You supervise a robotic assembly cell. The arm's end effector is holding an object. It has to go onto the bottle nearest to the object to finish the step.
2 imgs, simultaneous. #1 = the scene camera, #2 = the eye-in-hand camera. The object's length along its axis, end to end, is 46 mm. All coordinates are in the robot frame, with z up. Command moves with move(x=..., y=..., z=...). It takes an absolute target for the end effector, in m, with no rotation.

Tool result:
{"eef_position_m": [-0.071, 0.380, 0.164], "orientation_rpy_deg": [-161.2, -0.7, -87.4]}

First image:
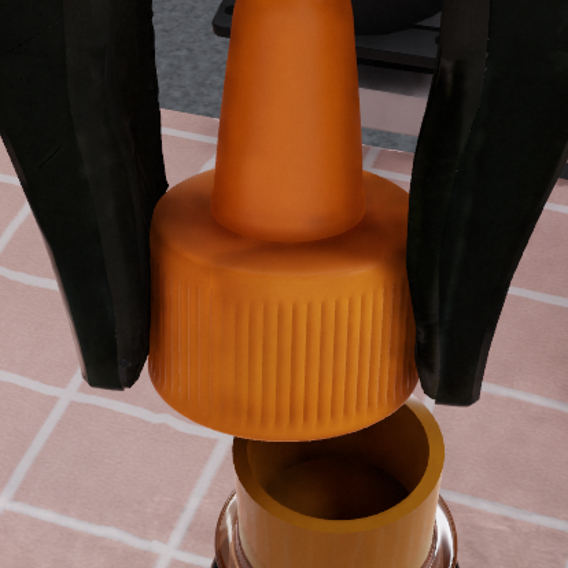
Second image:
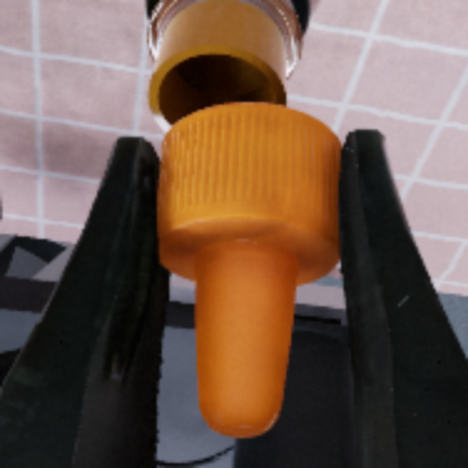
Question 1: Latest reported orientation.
[-161.2, -0.7, -87.4]
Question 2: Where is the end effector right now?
[-0.071, 0.380, 0.164]
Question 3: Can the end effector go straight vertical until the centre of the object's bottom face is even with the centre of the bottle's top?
move(x=-0.071, y=0.380, z=0.153)
